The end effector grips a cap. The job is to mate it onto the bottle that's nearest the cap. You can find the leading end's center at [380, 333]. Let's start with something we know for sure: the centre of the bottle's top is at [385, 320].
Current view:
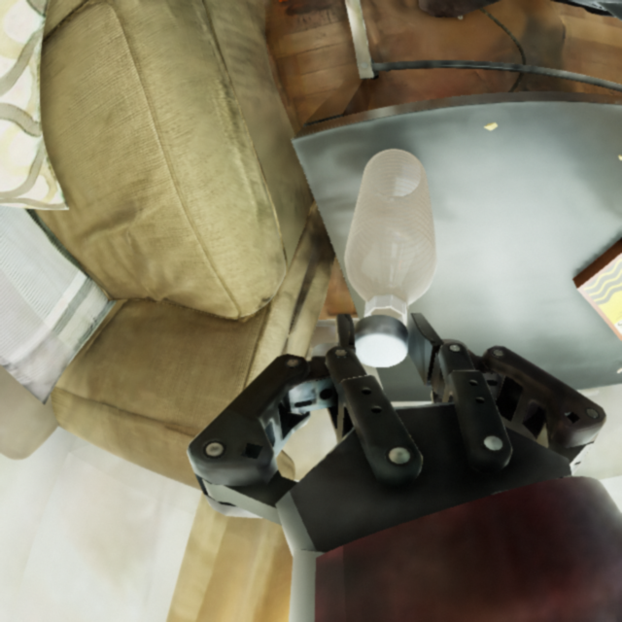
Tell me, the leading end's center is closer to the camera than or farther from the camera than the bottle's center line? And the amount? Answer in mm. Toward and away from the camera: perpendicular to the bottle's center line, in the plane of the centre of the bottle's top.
0 mm
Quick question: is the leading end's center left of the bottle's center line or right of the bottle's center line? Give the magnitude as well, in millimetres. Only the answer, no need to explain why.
2 mm left
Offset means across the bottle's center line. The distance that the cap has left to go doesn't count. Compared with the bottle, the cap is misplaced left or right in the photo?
Left
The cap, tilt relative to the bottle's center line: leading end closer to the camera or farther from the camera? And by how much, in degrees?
2.6° farther
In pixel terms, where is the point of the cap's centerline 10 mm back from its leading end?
[379, 347]
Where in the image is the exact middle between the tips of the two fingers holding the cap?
[379, 329]
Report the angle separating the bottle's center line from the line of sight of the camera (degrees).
49.4
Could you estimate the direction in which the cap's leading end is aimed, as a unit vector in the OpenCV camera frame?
[0.21, -0.71, 0.68]
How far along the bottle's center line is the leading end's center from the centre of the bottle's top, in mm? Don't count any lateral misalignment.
9 mm
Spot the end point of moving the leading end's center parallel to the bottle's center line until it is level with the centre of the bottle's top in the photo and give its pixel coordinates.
[381, 320]
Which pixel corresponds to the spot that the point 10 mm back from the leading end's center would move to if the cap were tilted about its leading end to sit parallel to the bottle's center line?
[378, 348]
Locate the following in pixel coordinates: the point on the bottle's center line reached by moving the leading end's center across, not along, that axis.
[384, 333]
